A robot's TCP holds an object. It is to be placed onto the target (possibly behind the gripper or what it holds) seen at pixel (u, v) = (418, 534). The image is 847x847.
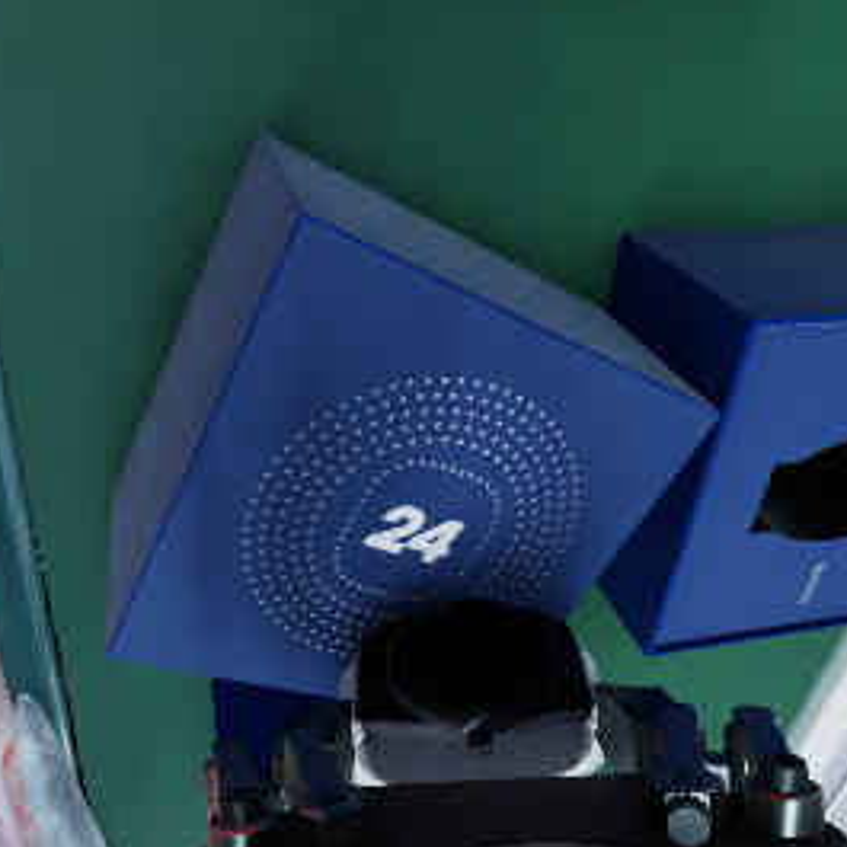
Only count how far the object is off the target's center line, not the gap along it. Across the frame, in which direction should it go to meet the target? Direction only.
left

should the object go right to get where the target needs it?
no

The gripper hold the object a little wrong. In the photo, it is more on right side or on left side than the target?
Right side

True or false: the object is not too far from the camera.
False

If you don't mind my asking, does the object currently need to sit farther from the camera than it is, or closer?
closer

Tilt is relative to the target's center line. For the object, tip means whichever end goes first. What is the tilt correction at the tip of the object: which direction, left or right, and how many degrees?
Left, 13°

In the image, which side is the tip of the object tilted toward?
Right

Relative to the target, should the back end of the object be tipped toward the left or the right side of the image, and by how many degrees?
Toward the right side, 13 degrees
